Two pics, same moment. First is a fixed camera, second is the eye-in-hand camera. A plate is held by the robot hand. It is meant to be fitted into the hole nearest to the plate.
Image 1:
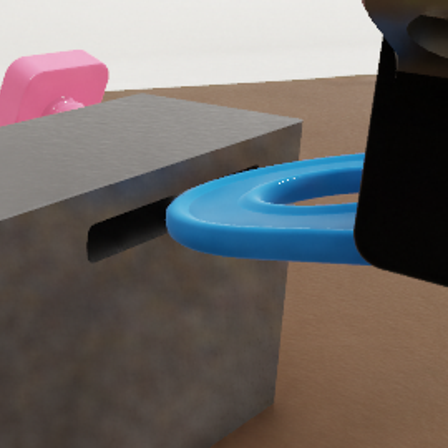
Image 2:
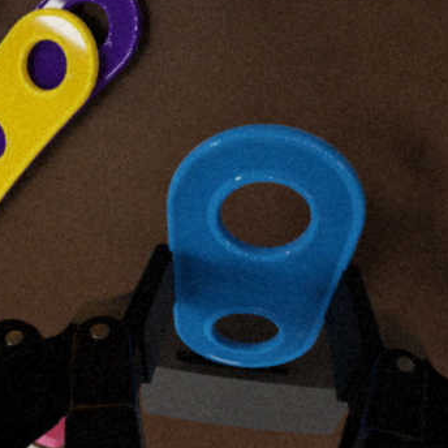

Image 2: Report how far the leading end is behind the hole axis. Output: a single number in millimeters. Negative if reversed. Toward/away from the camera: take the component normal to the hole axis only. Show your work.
Image 2: leading end at (240, 363), hole at (232, 362)
Image 1: leading end at (195, 197), hole at (181, 209)
Let g be the gap along the axis, d the offset away from image 2's camera, and s the offset to the right in image 2
s ≈ 3.3 mm
In image 2 it looks 0.2 mm out along the axis: 0.64 g + 0.77 d - 0.01 s = 0.2
In image 1 it looks -2.4 mm across the axis (down is positive): 0.95 d + 0.31 s = -2.4
Solving: g = 4.7 mm, d = -3.6 mm
So: -3.6
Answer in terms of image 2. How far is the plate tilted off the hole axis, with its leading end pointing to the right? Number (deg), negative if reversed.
0
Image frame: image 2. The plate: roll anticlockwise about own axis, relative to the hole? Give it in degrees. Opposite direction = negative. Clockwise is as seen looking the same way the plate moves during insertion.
1
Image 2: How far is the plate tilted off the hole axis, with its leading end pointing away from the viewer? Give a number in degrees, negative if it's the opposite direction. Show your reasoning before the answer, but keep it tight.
If it were straight, the plate would be seen about 40° from end-on
It's seen about 29° from end-on
Its rear end leans 40 - 29 = 11° toward the viewer, so its leading end points away from the viewer
So: 11
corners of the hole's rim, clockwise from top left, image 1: (86, 226), (261, 163), (258, 196), (86, 266)
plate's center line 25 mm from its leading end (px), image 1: (338, 198)
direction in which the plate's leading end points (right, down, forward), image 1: [-0.74, -0.11, 0.66]
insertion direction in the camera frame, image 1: [-0.75, -0.29, 0.60]
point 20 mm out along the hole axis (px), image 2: (237, 331)
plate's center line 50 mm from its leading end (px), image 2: (253, 287)
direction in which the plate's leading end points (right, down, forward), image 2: [-0.09, 0.73, 0.68]
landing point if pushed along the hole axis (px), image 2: (239, 370)
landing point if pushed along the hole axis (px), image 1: (171, 192)
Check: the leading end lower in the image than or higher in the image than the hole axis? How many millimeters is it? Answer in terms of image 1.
higher, 2.4 mm
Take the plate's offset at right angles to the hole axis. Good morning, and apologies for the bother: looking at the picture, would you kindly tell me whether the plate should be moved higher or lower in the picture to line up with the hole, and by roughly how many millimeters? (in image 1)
Lower, by 2.4 mm
